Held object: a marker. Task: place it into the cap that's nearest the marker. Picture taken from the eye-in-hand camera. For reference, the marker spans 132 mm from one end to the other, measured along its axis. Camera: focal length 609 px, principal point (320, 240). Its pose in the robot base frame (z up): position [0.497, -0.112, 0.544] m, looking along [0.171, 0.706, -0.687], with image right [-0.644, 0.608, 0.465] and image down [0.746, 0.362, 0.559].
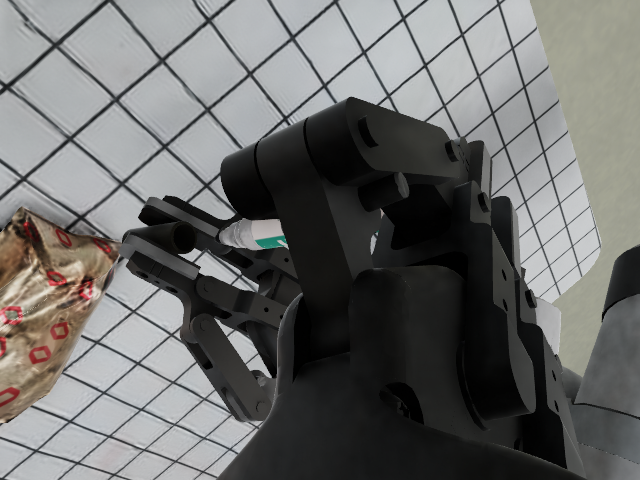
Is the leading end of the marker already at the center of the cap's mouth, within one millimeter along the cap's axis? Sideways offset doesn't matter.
no
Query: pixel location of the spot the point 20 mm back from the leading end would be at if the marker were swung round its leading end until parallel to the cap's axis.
(244, 236)
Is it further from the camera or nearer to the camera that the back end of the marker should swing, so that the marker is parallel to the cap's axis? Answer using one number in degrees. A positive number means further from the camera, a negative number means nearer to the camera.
+5
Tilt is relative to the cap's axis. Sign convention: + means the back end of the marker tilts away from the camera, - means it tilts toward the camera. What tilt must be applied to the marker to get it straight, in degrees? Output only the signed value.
+5
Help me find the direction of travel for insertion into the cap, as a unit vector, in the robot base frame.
[0.64, 0.00, -0.77]
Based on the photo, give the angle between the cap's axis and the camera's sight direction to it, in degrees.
38
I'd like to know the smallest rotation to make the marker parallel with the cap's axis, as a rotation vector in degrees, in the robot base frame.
[-4, 1, -4]
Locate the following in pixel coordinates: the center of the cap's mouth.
(184, 237)
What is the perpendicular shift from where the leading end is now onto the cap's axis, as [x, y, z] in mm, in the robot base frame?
[-0.4, -3.6, -0.4]
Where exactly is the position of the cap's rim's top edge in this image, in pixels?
(183, 223)
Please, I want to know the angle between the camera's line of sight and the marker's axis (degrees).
36
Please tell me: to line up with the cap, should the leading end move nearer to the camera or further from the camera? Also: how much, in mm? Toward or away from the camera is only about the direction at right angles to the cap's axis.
3 mm nearer
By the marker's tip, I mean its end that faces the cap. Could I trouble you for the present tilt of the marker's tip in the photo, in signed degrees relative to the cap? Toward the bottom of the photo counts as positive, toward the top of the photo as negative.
+3°
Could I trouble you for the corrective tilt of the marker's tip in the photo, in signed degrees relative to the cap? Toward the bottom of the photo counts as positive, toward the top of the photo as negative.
-3°
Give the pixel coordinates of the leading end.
(214, 239)
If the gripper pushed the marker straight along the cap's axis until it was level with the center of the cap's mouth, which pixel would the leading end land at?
(189, 241)
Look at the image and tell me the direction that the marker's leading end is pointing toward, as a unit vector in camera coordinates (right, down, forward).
[-0.71, 0.11, 0.70]
